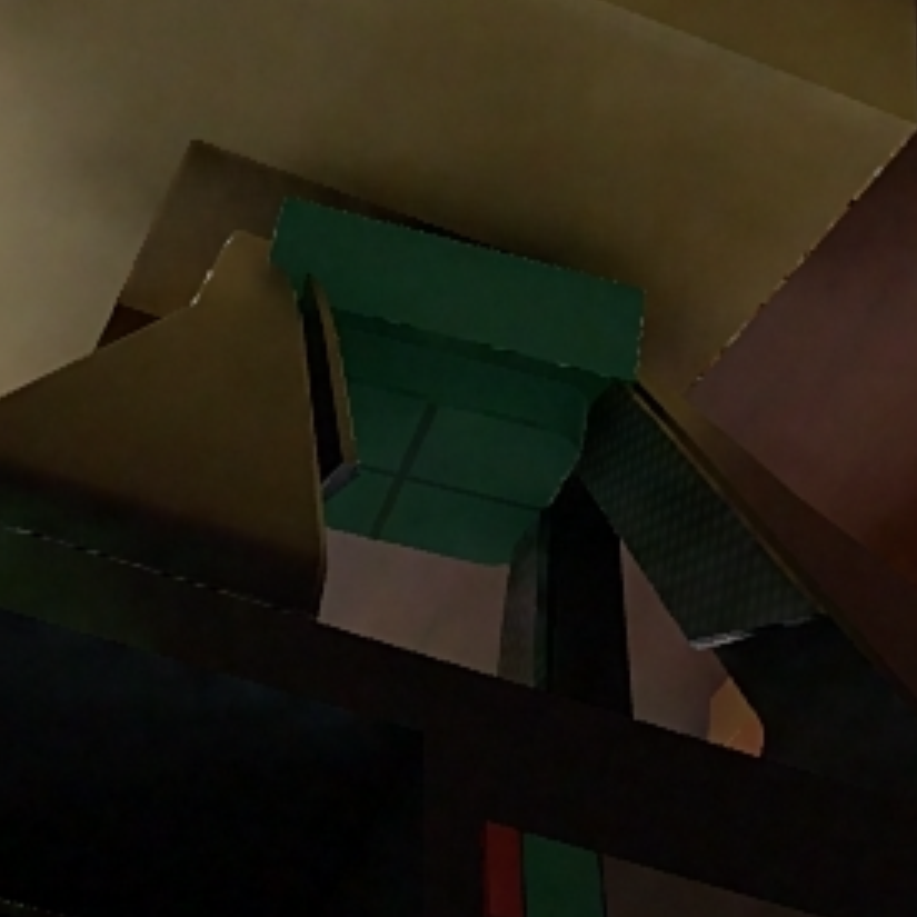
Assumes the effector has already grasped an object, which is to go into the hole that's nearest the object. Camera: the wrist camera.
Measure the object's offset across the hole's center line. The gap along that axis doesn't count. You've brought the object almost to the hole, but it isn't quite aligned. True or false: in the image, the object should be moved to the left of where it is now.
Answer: True

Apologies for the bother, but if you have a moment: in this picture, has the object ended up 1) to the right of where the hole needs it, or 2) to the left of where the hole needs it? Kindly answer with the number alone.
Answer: 1

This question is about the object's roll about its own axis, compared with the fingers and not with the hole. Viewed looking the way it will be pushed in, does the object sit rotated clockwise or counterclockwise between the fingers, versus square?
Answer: counterclockwise

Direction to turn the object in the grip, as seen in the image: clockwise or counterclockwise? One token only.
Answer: clockwise

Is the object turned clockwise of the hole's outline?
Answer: No.

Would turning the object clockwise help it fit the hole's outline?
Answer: Yes.

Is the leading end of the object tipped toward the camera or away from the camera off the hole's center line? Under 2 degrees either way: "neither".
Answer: Toward

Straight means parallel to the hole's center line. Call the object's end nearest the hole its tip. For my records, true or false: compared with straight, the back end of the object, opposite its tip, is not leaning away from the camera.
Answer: False

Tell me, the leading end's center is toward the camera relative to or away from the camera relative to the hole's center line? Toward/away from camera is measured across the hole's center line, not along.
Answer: Toward

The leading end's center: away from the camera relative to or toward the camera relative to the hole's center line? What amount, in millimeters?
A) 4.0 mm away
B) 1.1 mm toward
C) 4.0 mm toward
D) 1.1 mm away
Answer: C

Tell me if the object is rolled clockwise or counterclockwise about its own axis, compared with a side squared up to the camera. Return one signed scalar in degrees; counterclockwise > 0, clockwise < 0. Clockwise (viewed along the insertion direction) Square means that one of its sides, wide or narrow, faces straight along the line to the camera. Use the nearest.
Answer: -6.8

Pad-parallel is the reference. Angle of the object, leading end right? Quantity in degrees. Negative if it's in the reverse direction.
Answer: -0.2
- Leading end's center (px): (427, 337)
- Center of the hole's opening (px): (327, 327)
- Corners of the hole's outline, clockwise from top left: (191, 137), (592, 282), (439, 485), (85, 368)
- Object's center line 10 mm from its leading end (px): (409, 434)
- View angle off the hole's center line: 53.2 degrees
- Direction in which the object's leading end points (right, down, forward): [0.13, -0.77, 0.63]
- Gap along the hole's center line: 2.0 mm
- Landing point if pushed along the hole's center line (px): (430, 320)
